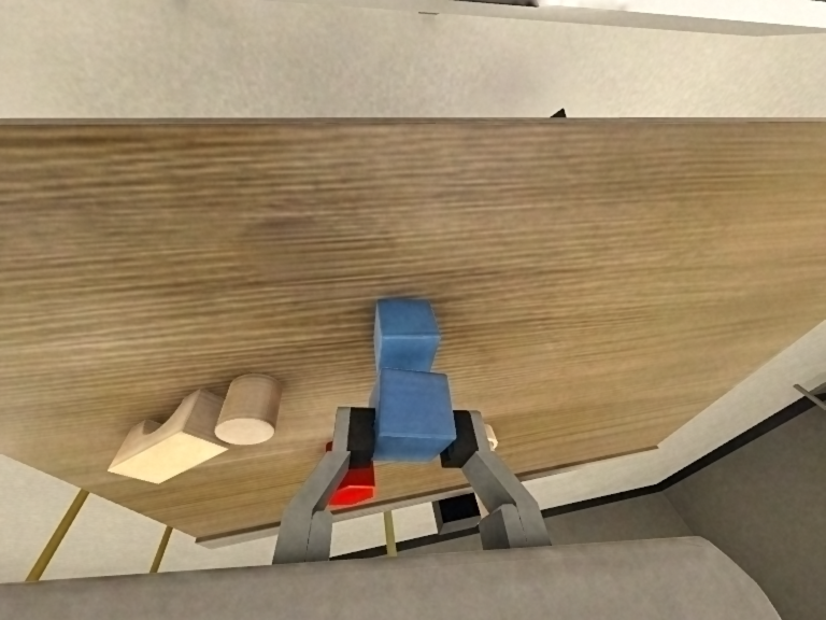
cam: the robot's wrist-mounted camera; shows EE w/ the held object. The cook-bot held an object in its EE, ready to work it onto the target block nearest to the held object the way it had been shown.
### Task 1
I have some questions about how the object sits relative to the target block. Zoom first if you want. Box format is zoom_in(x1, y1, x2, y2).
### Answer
zoom_in(300, 310, 480, 490)
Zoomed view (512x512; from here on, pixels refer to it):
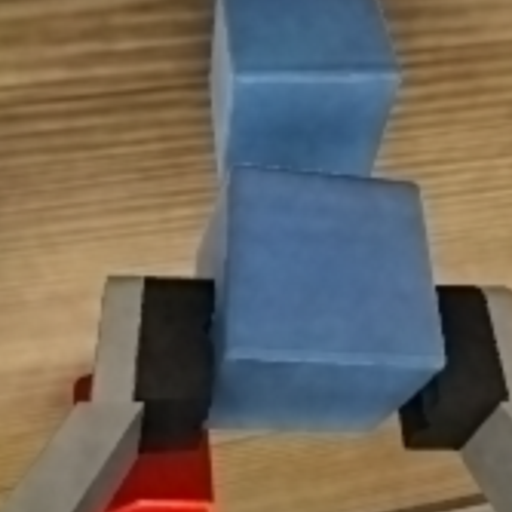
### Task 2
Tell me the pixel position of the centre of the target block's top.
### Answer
[308, 136]
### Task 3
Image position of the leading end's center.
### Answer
[303, 215]
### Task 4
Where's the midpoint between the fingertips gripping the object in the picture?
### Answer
[307, 291]
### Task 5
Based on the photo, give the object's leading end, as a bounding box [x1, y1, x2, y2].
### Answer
[194, 156, 422, 263]
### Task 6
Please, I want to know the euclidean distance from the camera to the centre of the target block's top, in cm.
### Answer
14.2 cm
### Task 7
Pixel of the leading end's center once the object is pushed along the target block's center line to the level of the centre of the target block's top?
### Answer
[288, 140]
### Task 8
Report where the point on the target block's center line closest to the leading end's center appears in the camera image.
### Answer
[324, 211]
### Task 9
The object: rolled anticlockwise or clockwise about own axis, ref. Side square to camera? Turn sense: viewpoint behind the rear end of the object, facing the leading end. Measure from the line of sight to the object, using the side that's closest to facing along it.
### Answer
Clockwise
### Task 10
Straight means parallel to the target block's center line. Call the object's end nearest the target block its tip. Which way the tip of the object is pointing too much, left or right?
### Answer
It points too much to the right.
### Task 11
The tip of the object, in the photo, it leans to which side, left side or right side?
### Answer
right
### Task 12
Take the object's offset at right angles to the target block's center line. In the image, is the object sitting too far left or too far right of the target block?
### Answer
Left
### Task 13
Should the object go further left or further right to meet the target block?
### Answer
right
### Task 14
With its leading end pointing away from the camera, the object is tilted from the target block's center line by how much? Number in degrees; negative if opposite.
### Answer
-4
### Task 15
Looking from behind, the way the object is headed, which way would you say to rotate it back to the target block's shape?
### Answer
Counterclockwise.
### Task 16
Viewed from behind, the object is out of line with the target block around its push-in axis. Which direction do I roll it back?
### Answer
Counterclockwise
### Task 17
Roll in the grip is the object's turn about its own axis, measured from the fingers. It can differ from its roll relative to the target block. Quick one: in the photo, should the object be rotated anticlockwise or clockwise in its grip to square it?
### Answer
It should be rotated anticlockwise in its grip.
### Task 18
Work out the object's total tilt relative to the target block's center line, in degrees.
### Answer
8°
